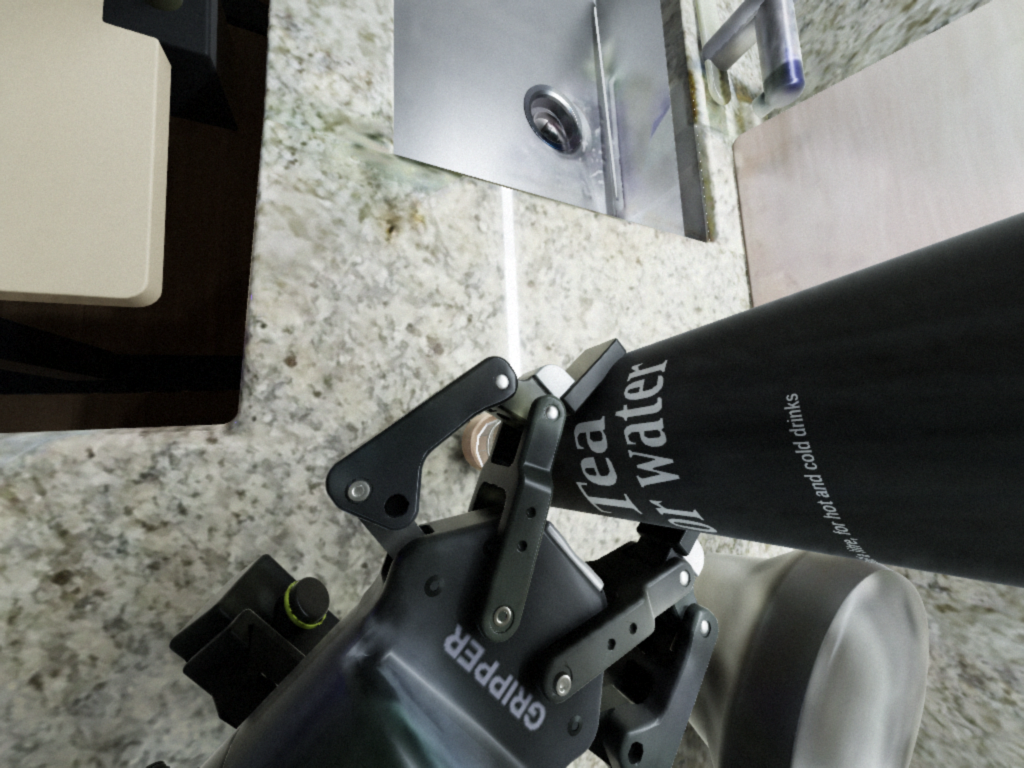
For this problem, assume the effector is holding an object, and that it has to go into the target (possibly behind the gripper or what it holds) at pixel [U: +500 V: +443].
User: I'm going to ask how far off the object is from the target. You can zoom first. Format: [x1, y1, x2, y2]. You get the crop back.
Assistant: [390, 290, 660, 560]
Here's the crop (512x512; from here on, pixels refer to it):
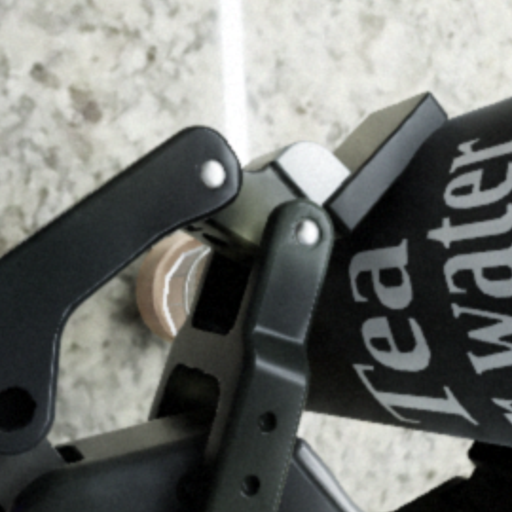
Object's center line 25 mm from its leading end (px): (247, 295)
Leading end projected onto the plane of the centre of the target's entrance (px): (203, 297)
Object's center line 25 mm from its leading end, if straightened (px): (241, 302)
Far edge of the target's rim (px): (257, 295)
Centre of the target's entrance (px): (209, 290)
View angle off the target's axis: 23.2 deg
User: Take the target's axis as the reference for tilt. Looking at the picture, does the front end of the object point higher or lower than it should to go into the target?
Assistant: lower
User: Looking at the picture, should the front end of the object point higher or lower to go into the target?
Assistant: higher
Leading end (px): (212, 298)
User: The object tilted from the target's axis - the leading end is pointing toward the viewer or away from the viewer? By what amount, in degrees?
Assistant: Toward, 4.7 deg
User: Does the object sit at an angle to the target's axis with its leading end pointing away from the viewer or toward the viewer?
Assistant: Toward
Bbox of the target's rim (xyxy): [158, 237, 256, 344]
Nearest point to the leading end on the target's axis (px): (219, 291)
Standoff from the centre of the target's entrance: 9.1 mm
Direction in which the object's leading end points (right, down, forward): [-0.50, 0.20, 0.84]
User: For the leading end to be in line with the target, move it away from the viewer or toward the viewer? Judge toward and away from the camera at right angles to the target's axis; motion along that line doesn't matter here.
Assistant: Away
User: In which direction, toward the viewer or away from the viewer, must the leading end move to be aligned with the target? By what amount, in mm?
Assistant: Away, 2.4 mm
